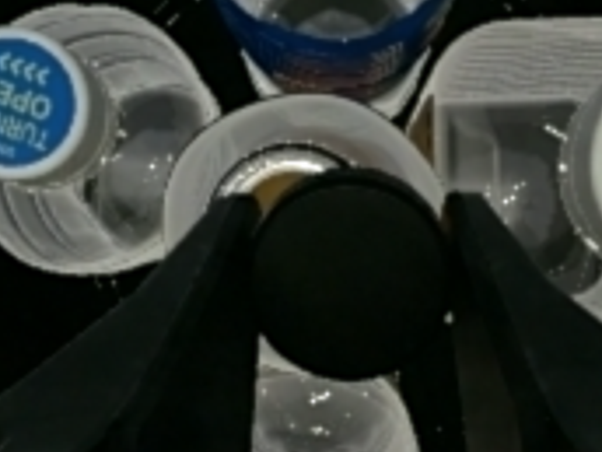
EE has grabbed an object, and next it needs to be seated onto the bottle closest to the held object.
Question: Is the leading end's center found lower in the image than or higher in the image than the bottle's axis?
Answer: Lower

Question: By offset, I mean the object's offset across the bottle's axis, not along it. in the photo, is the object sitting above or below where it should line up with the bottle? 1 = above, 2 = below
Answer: 2

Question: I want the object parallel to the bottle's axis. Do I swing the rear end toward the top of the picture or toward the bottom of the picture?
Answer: Up

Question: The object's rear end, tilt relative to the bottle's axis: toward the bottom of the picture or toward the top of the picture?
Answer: Down
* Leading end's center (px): (350, 265)
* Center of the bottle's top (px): (287, 233)
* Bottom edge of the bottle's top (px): (287, 311)
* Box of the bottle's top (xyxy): [209, 154, 365, 311]
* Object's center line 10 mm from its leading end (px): (348, 281)
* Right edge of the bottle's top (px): (365, 233)
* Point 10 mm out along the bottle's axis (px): (281, 233)
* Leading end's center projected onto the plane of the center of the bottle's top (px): (351, 263)
